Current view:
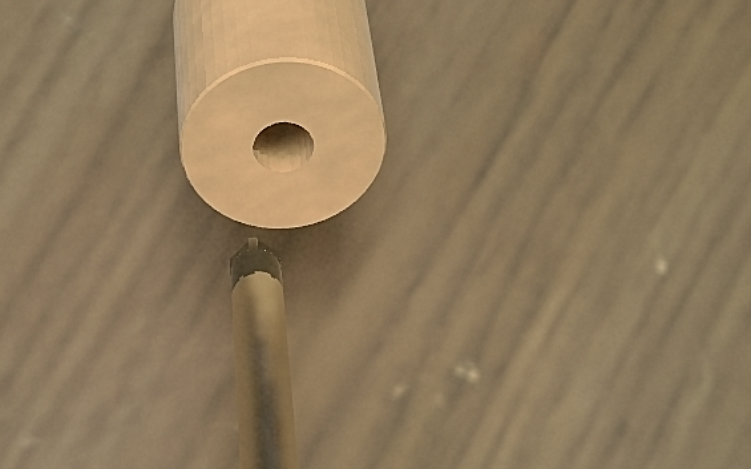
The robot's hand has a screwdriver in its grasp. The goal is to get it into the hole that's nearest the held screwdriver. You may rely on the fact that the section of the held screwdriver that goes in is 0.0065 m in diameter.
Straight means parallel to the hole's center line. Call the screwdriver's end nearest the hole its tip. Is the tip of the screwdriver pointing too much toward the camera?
No
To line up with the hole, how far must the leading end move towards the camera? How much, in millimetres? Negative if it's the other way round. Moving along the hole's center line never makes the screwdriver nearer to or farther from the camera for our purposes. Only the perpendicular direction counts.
8.3
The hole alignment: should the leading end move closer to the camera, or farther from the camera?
Closer
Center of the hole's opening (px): [283, 147]
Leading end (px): [254, 245]
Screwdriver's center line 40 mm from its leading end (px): [265, 404]
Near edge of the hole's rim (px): [281, 122]
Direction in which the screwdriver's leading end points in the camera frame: [-0.02, -0.50, 0.87]
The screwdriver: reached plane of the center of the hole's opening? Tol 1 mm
No
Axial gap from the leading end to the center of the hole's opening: 10.0 mm
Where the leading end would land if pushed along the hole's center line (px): [250, 200]
